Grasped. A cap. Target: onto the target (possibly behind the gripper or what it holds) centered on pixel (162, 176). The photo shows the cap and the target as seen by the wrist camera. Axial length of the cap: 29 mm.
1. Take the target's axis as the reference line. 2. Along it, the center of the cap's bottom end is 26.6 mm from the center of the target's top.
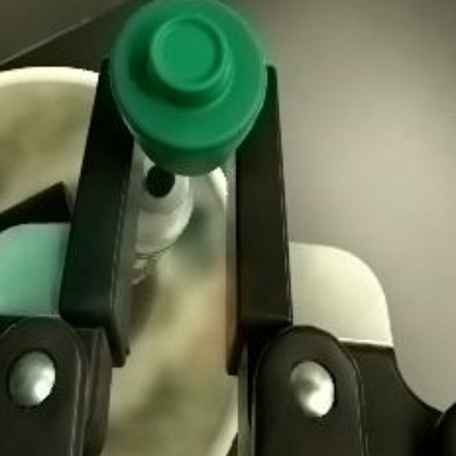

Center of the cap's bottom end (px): (186, 116)
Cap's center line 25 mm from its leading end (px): (187, 55)
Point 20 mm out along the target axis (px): (169, 166)
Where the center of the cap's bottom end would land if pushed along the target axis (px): (174, 138)
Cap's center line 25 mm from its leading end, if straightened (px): (204, 84)
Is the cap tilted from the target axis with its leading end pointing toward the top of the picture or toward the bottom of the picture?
Down
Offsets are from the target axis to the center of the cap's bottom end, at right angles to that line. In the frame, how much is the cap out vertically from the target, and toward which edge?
6.3 mm, toward the top edge
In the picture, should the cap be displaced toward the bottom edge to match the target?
Yes
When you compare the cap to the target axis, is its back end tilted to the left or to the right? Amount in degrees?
Left, 4.4°
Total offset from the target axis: 6.6 mm
